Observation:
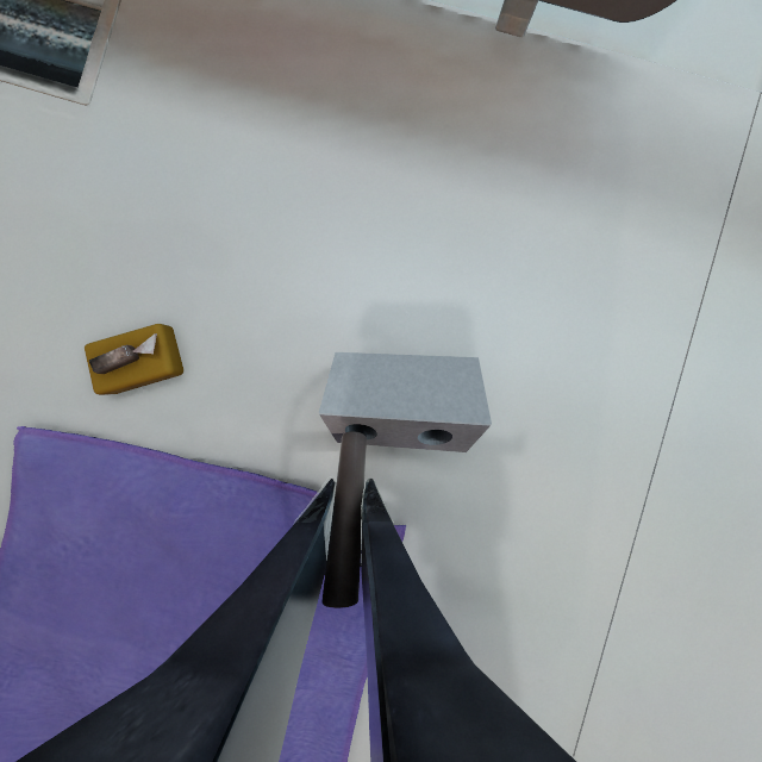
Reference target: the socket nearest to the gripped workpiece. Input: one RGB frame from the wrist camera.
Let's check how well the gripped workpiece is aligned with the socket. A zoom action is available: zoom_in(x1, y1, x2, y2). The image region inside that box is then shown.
zoom_in(230, 360, 480, 610)
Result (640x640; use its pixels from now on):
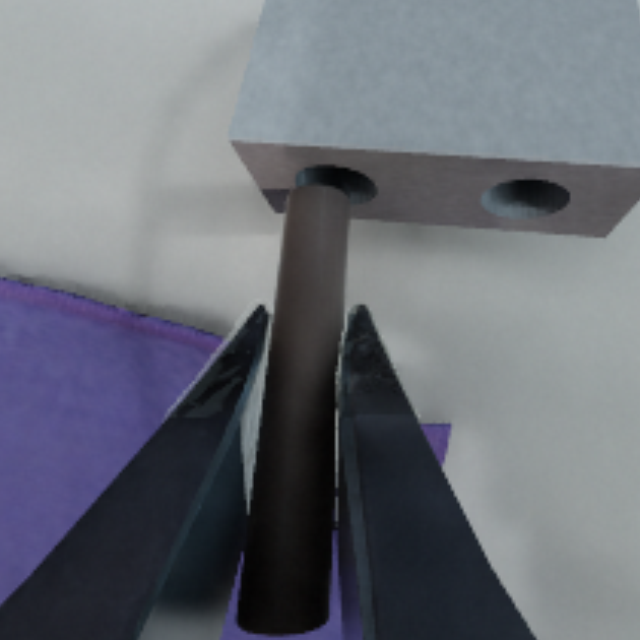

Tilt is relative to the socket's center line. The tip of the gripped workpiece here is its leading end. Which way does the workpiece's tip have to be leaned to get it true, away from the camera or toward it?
Toward

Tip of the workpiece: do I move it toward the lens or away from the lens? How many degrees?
Toward the lens, 3°

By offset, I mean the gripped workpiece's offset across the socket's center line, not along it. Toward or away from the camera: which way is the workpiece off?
Away from the camera

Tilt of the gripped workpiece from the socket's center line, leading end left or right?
left

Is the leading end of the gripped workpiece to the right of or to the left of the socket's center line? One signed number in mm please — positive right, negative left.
-3

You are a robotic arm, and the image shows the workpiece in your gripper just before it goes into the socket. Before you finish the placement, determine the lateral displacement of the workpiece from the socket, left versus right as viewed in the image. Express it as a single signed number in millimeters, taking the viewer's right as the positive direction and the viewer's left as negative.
-3 mm

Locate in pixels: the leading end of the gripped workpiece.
(318, 199)

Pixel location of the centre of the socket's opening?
(335, 186)

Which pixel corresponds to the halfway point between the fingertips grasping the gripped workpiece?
(309, 336)

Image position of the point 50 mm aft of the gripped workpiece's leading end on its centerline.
(290, 546)

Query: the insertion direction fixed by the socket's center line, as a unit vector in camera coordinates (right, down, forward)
[0.09, -0.82, 0.56]

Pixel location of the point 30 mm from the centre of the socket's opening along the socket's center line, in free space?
(308, 374)

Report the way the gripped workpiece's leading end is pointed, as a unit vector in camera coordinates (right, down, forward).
[0.01, -0.81, 0.59]

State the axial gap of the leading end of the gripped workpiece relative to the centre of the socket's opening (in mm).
1 mm

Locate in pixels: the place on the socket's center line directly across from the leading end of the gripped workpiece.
(335, 190)

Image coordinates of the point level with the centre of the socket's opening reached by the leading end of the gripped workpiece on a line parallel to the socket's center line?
(319, 196)

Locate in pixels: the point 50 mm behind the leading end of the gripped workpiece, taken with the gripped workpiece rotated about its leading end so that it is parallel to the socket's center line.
(262, 542)
